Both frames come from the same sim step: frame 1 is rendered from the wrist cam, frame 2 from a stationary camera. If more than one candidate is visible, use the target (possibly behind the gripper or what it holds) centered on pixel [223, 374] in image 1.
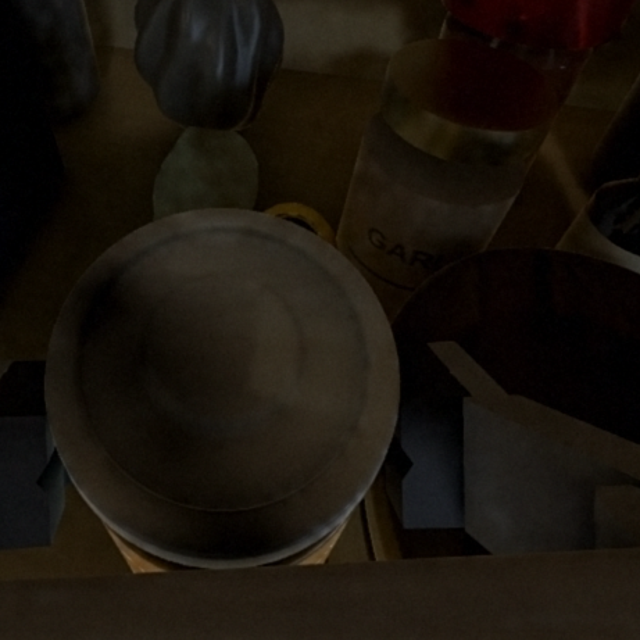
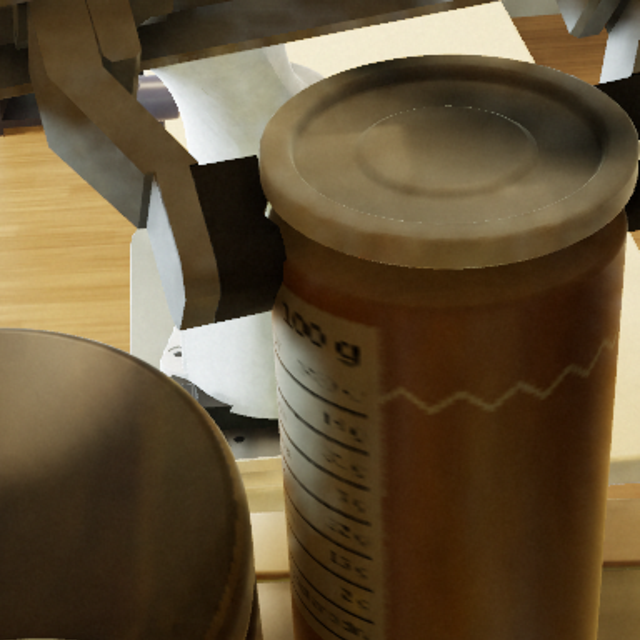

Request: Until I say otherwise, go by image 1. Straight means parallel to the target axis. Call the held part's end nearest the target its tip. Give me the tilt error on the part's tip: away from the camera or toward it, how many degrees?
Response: Toward the camera, 4°
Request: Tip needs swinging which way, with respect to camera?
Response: Away from the camera.
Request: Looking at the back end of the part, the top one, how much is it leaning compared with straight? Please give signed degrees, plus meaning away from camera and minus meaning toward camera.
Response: +4°
